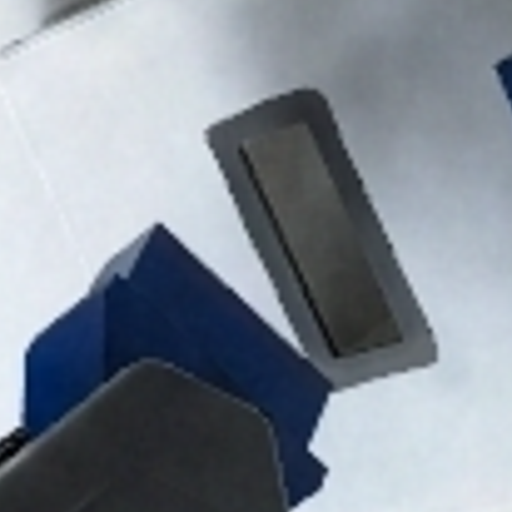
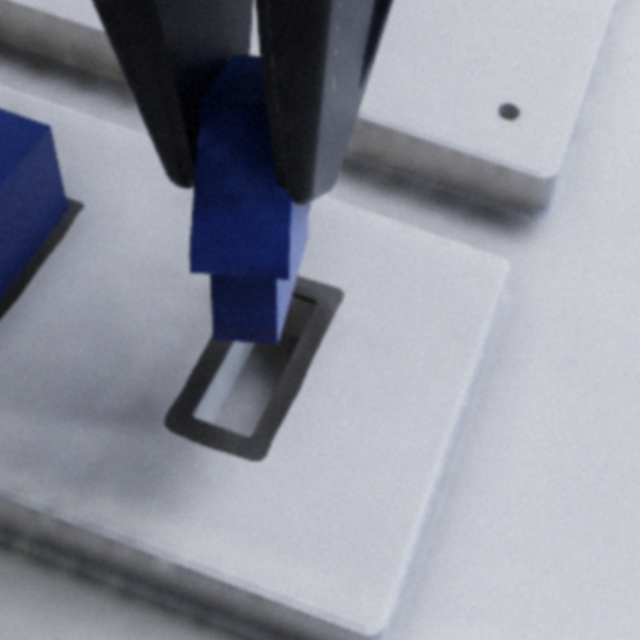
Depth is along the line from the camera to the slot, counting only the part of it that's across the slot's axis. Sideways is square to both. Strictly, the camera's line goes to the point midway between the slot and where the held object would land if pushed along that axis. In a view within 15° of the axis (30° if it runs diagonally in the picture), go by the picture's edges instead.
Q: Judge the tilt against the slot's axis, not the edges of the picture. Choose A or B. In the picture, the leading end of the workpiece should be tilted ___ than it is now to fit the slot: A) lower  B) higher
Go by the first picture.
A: A
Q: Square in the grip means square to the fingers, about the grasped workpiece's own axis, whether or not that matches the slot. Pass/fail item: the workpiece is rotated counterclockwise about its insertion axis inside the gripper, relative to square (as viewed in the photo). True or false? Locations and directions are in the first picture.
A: True
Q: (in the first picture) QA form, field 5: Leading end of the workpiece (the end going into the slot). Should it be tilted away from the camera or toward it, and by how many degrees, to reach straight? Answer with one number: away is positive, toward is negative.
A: -5°
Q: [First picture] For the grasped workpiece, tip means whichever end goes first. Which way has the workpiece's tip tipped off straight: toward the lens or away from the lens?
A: Away from the lens, by 5°.
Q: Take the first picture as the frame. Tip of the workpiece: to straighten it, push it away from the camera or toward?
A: Toward
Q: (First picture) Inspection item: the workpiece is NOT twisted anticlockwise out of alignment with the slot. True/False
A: False
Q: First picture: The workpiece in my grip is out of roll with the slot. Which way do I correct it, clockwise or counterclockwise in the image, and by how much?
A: Clockwise, by 14°.
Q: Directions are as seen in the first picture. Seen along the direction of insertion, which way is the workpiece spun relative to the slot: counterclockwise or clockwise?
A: It's spun counterclockwise.
